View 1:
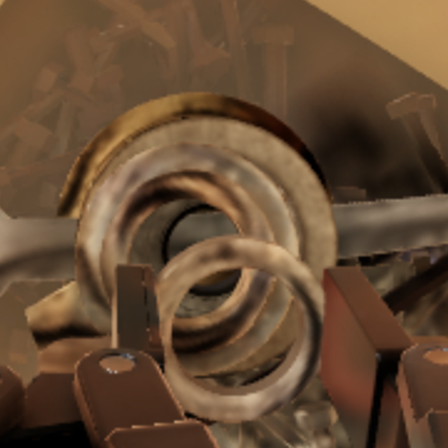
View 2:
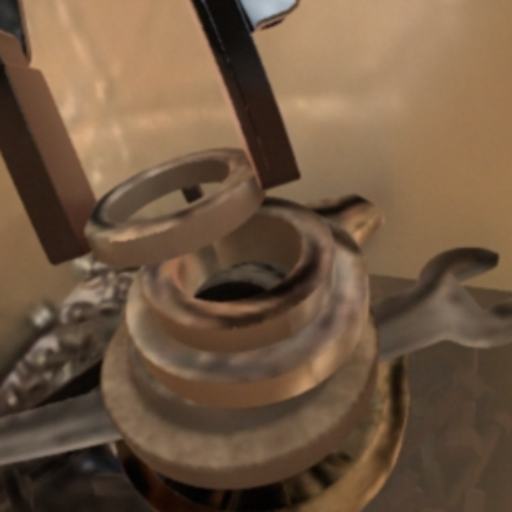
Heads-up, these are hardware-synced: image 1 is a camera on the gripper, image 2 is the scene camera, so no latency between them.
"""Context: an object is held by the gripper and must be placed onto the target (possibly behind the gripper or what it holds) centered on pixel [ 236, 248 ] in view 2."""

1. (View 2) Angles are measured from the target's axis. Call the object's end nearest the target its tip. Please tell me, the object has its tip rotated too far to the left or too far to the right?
Too far to the right.
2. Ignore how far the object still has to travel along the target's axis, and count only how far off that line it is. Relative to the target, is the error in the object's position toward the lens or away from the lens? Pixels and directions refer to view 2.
Away from the lens
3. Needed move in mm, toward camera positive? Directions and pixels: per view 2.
13 mm
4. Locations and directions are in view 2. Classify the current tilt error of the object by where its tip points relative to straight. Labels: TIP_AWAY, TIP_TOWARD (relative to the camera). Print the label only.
TIP_TOWARD
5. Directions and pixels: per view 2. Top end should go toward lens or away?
toward
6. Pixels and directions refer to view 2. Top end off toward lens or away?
away
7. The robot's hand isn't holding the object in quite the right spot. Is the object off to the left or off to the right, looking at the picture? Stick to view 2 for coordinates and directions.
It's off to the left.
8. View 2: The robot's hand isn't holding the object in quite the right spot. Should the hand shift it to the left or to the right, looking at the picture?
It should shift it to the right.
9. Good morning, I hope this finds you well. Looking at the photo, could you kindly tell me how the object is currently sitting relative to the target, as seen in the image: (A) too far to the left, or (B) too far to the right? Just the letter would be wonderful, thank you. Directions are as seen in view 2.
A
